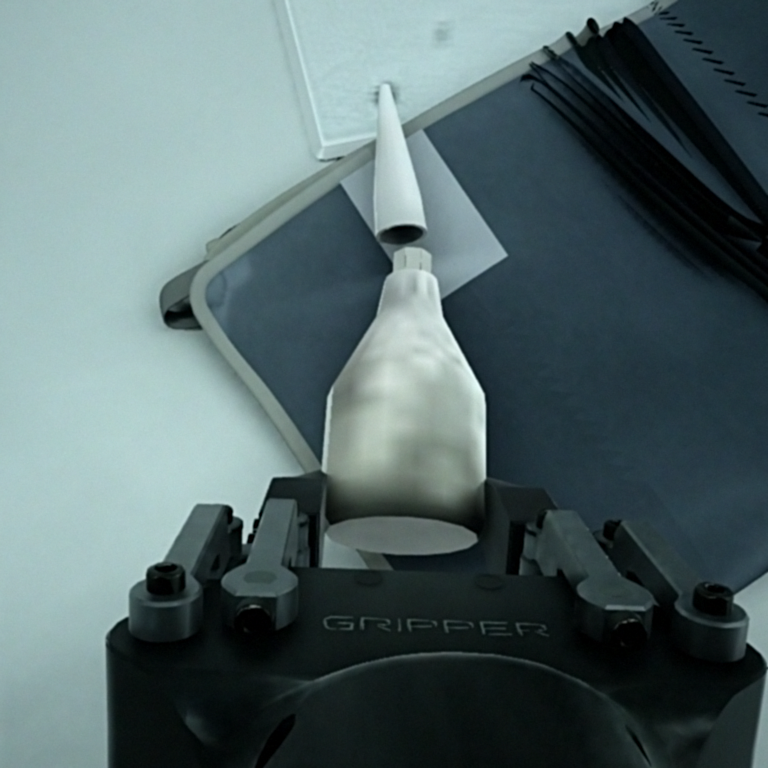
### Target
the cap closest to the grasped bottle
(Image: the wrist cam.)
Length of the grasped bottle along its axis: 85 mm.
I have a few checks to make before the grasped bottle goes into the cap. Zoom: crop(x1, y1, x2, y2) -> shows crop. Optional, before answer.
crop(260, 190, 480, 410)
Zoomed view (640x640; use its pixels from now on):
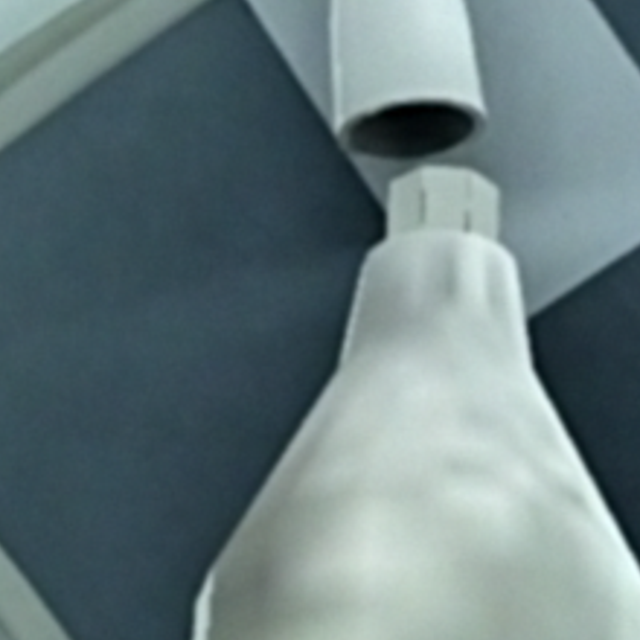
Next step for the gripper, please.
Swing the grasped bottle's back end 8° to the right and 11° away from the viewer, pivoting on its leading end. Move the grasped bottle 2.5 mm to the left and 0.7 mm toward the viewer. Then slide it straight in.
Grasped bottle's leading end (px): (443, 197)
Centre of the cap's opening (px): (411, 131)
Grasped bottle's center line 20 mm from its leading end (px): (436, 367)
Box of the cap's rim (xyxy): [347, 103, 475, 158]
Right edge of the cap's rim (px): (475, 123)
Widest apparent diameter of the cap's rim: 129 px
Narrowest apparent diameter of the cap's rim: 53 px
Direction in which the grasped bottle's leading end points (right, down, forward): [0.05, -0.91, 0.41]
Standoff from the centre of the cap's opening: 7.4 mm
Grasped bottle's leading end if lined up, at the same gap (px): (418, 197)
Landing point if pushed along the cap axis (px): (435, 131)
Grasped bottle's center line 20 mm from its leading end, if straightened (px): (464, 380)
